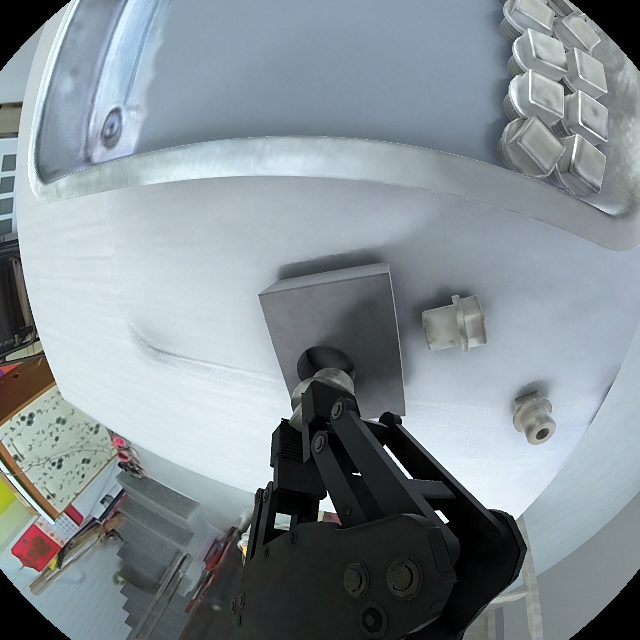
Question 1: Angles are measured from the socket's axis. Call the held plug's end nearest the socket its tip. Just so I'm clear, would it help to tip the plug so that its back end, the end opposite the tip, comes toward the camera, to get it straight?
No

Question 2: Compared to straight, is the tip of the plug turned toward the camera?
No

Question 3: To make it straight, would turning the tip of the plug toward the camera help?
Yes

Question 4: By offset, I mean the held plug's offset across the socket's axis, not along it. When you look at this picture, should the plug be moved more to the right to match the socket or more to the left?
left

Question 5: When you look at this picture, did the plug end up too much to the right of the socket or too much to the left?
right

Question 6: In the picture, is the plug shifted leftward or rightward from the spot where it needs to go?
It's shifted rightward.
